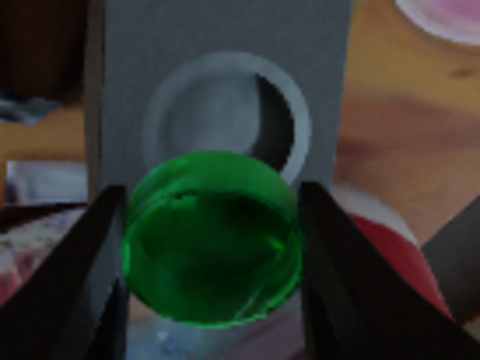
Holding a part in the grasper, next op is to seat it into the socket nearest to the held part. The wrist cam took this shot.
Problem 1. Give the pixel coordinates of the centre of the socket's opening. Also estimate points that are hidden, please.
(227, 136)

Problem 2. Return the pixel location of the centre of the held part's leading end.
(212, 217)

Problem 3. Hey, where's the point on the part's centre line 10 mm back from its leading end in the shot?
(213, 258)

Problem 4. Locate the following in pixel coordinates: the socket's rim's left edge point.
(157, 140)

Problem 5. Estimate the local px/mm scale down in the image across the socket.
4.4

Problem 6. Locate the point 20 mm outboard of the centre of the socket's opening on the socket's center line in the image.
(249, 164)

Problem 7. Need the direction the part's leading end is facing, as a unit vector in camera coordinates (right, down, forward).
[-0.01, -0.49, 0.87]

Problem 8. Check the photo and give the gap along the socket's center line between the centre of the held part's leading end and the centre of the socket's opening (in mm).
32.8 mm

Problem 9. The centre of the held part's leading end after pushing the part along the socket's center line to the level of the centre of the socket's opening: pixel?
(184, 160)

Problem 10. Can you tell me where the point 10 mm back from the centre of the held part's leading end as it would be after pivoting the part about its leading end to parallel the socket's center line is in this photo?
(224, 242)

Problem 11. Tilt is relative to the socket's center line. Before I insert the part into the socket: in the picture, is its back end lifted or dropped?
Dropped

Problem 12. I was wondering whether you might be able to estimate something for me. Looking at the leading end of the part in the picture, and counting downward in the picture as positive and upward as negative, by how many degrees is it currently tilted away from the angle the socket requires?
-17°

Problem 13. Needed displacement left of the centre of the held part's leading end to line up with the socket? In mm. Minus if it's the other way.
-9.6

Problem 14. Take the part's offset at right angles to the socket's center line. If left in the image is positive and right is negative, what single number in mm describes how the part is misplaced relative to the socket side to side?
+9.6 mm

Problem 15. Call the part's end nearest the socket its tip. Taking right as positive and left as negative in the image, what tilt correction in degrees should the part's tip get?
-10°

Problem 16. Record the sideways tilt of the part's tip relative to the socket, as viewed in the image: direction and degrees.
Right, 10°

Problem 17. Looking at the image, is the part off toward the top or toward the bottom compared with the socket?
It's off toward the bottom of the image.

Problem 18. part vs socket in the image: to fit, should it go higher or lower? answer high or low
high
